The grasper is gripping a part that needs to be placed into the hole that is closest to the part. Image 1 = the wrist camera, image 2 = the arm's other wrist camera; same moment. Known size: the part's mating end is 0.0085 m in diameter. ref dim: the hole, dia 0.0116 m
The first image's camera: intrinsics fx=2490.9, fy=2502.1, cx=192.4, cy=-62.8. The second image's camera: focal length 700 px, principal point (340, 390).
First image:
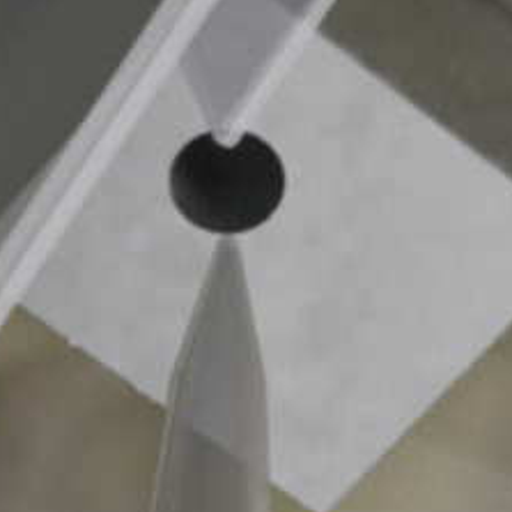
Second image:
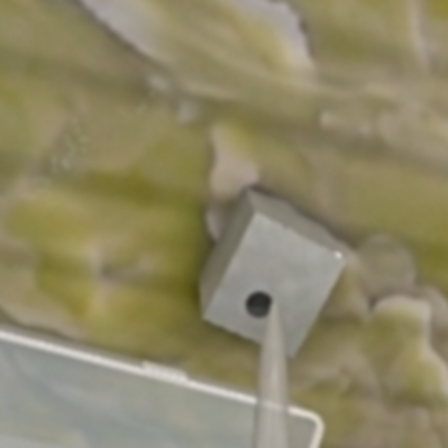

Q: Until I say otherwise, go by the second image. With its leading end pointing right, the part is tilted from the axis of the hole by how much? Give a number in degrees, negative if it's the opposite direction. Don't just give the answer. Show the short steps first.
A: Leading end at (274, 302)
50 mm back along its center line: (273, 358)
If it were straight, that would be at (290, 349)
The difference has a component of 19.6 px left
At about 2.88 px/mm, that's 19.6 / 2.88 = 6.8 mm
Its back end leans asin(6.8 / 50) = 8° that way, so its leading end points right
Answer: 8

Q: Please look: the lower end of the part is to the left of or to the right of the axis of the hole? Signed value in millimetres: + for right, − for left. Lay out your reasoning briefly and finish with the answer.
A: Leading end at (274, 302), hole at (259, 304)
Gap along the axis ≈ 1.3 mm
Pushed straight in, it lands at (273, 301)
Its miss has a component of 14.8 px right
Scale that way ≈ 2.44 px/mm
Offset = 14.8 / 2.44 = 6.1 mm
Answer: 6.1

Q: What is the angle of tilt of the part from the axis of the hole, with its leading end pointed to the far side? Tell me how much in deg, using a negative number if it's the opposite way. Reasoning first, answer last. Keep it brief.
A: Leading end at (274, 302)
50 mm back along its center line: (273, 358)
If it were straight, that would be at (290, 349)
The difference has a component of 3.3 px to the far side
At about 2.63 px/mm, that's 3.3 / 2.63 = 1.3 mm
Its back end leans asin(1.3 / 50) = 1° that way, so its leading end points to the near side
Answer: -1

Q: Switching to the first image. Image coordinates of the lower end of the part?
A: (228, 243)

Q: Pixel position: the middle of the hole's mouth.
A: (227, 181)

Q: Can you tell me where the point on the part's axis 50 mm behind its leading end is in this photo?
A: (213, 460)

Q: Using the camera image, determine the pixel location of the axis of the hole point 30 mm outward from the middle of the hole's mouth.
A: (230, 334)

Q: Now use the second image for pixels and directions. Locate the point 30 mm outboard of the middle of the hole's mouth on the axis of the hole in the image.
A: (267, 331)

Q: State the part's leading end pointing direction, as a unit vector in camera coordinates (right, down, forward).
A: [-0.08, -0.50, 0.86]

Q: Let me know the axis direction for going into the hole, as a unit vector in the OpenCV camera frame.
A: [-0.20, -0.44, 0.88]

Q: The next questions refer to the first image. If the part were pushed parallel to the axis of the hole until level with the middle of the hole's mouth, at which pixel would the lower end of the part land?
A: (227, 236)
